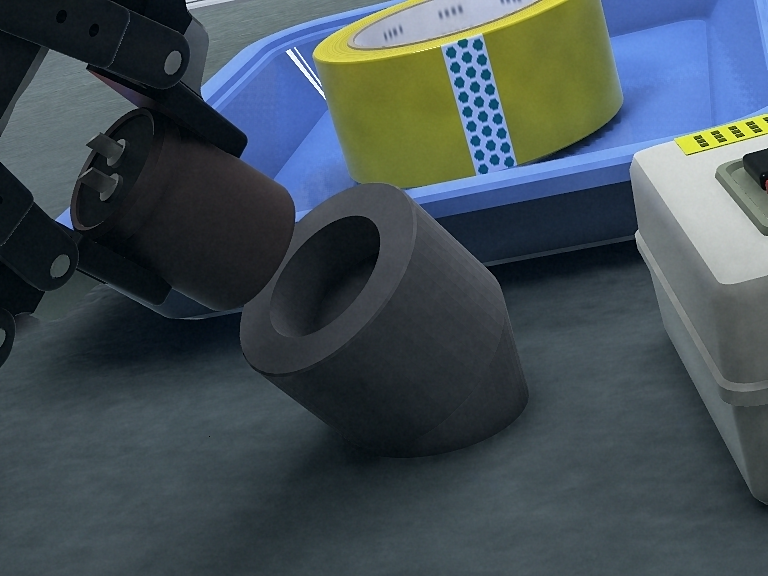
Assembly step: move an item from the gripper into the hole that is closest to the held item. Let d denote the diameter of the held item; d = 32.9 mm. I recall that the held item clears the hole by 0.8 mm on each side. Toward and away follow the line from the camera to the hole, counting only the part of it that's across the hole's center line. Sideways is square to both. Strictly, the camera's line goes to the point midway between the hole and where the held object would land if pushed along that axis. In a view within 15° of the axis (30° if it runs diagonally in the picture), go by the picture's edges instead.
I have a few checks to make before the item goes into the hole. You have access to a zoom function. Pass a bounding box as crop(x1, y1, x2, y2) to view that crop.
crop(40, 40, 490, 490)
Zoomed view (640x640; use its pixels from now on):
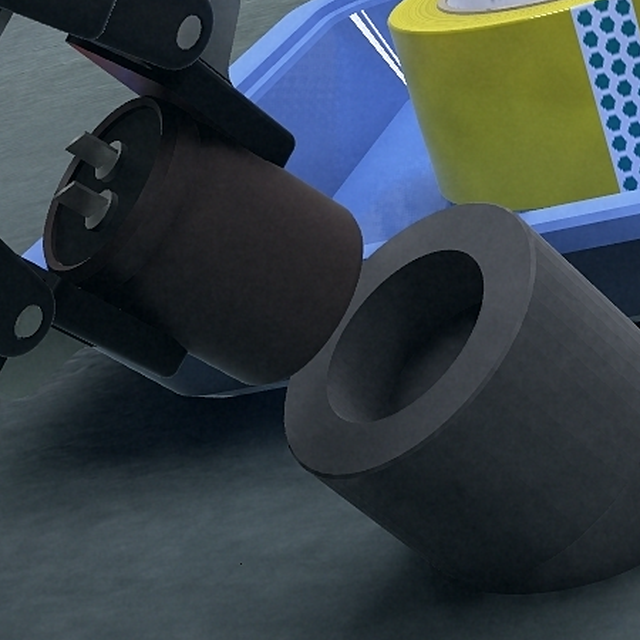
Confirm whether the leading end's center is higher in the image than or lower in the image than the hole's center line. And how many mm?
6.3 mm lower
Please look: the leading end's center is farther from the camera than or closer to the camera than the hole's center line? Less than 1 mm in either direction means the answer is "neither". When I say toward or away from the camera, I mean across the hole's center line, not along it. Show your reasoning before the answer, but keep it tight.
Leading end at [298, 297], hole at [403, 334]
Gap along the axis ≈ 17.6 mm
Pushed straight in, it lands at [370, 356]
Its miss has a component of 11.8 px farther from the camera
Scale that way ≈ 3.11 px/mm
Offset = 11.8 / 3.11 = 3.8 mm
So: farther
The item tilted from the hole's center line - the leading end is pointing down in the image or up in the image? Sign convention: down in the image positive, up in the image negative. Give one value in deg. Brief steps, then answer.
Leading end at [298, 297]
30 mm back along its center line: [149, 211]
If it were straight, that would be at [165, 188]
The difference has a component of 27.7 px down in the image
At about 6.49 px/mm, that's 27.7 / 6.49 = 4.3 mm
Its back end leans asin(4.3 / 30) = 8° that way, so its leading end points up in the image
So: -8
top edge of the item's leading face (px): [352, 212]
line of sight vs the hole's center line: 59 degrees
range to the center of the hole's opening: 33.3 cm
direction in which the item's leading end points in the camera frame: [0.71, 0.43, 0.56]
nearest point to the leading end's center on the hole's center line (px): [331, 274]
